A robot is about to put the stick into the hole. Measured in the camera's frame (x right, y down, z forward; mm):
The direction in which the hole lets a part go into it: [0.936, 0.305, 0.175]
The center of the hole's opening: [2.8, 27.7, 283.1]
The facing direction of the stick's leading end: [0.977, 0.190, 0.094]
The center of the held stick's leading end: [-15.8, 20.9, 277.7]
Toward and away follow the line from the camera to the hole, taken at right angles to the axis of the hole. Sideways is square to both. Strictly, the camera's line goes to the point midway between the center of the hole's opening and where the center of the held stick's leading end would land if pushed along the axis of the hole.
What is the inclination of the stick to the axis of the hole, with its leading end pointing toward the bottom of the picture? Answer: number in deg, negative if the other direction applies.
-7
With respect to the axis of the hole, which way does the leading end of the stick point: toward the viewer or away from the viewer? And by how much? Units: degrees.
5 degrees toward
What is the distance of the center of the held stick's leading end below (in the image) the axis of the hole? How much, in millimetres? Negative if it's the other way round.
-0.6
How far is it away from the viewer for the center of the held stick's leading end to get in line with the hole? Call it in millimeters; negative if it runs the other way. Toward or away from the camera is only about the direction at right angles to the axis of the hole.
1.9
